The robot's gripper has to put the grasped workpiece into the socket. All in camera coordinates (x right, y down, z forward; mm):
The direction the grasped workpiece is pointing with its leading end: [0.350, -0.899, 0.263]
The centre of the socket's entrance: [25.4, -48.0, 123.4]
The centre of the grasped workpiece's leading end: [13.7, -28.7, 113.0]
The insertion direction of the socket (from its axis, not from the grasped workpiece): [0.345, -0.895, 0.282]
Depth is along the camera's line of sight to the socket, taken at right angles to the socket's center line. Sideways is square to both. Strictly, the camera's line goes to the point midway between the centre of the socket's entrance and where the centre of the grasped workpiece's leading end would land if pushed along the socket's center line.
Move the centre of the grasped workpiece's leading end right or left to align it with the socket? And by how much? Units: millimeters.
3.8 mm right
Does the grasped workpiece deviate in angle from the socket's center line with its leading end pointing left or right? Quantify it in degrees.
0°
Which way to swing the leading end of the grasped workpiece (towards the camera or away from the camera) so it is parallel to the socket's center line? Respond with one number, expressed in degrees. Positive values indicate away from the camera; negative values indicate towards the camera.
1
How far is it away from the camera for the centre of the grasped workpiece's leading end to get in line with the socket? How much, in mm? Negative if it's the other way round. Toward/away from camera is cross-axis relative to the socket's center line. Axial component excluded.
3.9
